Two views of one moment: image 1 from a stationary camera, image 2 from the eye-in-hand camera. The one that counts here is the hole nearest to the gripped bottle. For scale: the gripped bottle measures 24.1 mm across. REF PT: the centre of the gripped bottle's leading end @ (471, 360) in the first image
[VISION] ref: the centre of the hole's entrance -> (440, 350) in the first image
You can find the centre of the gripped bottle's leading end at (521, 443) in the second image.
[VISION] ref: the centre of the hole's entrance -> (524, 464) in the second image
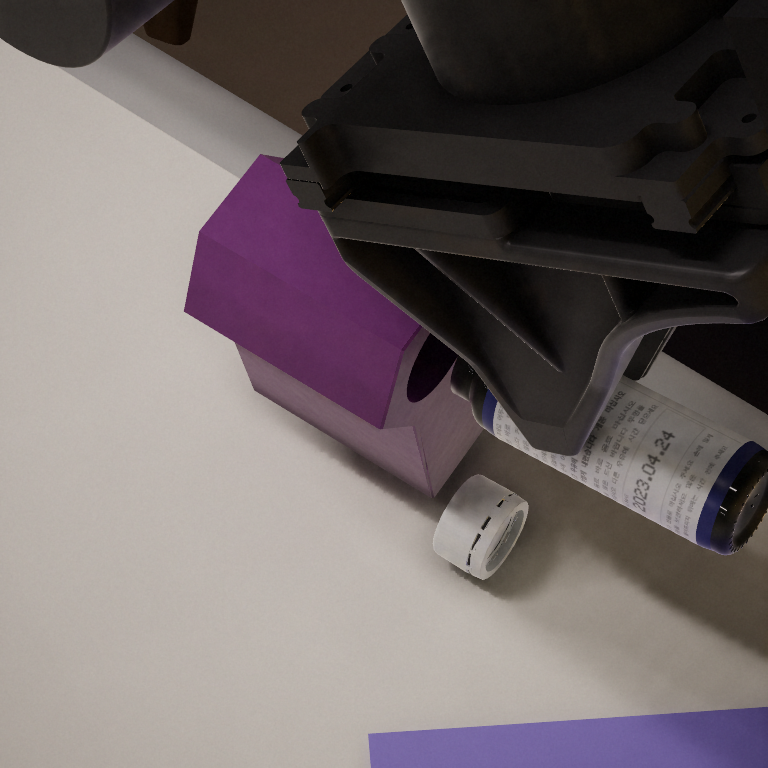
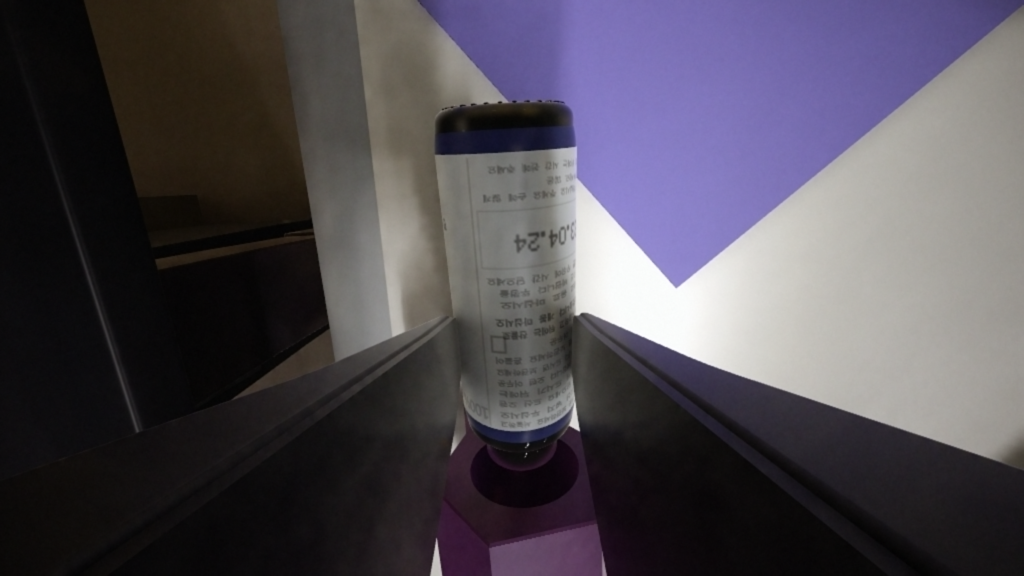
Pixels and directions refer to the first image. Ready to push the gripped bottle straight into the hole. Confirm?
Not yet. Tilt the gripped bottle's tail end 3° down in the image and 6° farther from the camera, pivoting on its leading end. Shift the gripped bottle 1.4 mm down in the image and 1.9 mm farther from the camera. Then push it straight in.
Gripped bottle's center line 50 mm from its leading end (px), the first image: (669, 463)
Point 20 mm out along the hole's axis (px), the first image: (517, 395)
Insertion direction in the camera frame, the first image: [-0.82, -0.49, 0.31]
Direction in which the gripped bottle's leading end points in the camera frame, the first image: [-0.81, -0.43, 0.40]
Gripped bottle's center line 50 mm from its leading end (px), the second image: (509, 228)
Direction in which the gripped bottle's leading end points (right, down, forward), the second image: [0.05, 0.93, 0.36]
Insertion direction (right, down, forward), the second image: [0.07, 0.96, 0.26]
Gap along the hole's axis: 7.8 mm
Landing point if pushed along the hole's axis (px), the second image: (523, 471)
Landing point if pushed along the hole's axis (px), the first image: (441, 343)
